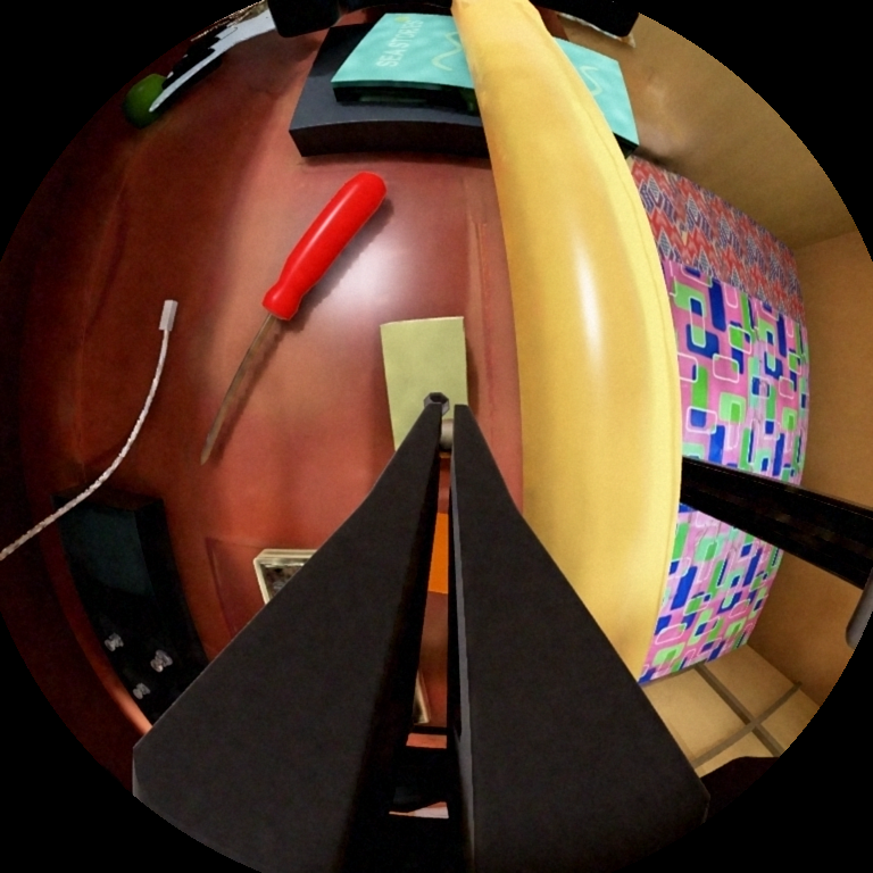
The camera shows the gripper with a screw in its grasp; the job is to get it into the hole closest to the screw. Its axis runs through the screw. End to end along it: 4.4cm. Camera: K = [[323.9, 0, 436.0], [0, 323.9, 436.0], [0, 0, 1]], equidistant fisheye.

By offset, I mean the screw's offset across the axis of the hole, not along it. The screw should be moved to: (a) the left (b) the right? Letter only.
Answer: a
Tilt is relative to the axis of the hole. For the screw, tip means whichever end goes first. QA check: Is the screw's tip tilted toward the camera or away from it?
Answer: The tip is tilted 17° away from the camera.
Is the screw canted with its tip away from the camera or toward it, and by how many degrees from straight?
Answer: Tip away from the camera, 17°
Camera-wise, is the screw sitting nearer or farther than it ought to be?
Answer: nearer
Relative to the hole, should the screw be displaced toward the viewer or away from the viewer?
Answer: Away from the viewer
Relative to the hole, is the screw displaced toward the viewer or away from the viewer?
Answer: Toward the viewer
